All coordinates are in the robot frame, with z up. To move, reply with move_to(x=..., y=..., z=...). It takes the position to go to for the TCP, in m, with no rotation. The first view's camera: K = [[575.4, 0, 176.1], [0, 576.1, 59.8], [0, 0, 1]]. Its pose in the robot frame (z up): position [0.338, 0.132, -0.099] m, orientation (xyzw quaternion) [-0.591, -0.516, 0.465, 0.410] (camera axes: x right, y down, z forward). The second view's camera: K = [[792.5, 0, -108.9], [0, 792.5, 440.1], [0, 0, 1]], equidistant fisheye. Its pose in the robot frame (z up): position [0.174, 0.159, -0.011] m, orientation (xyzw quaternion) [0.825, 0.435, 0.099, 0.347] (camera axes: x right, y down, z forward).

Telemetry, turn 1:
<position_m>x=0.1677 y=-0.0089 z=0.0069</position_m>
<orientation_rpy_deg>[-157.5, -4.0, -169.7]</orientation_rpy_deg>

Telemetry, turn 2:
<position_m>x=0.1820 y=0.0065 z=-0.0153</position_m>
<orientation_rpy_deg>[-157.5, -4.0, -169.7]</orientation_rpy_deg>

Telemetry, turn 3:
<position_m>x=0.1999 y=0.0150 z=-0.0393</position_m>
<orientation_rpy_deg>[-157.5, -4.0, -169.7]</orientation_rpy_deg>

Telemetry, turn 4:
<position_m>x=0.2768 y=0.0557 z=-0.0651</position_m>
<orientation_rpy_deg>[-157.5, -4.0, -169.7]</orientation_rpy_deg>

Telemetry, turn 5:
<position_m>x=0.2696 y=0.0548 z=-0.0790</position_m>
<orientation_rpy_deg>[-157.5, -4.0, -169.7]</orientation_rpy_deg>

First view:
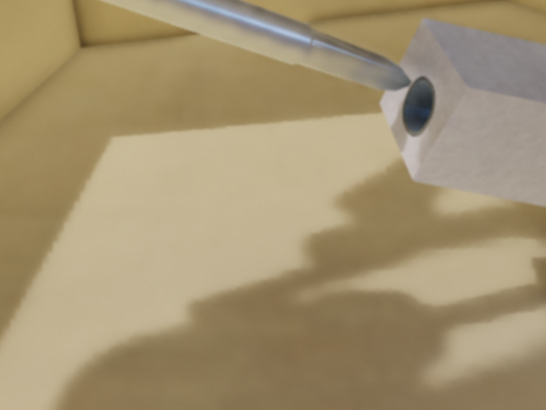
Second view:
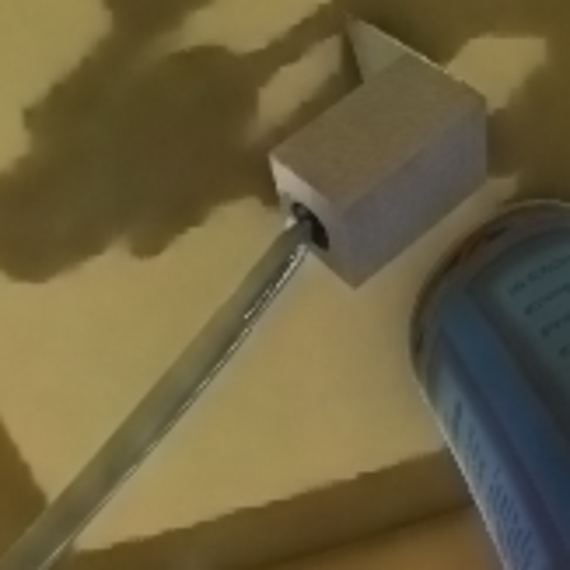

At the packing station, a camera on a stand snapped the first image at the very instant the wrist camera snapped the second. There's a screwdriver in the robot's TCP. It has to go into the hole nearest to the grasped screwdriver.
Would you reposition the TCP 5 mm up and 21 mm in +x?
move_to(x=0.2906, y=0.0548, z=-0.0740)
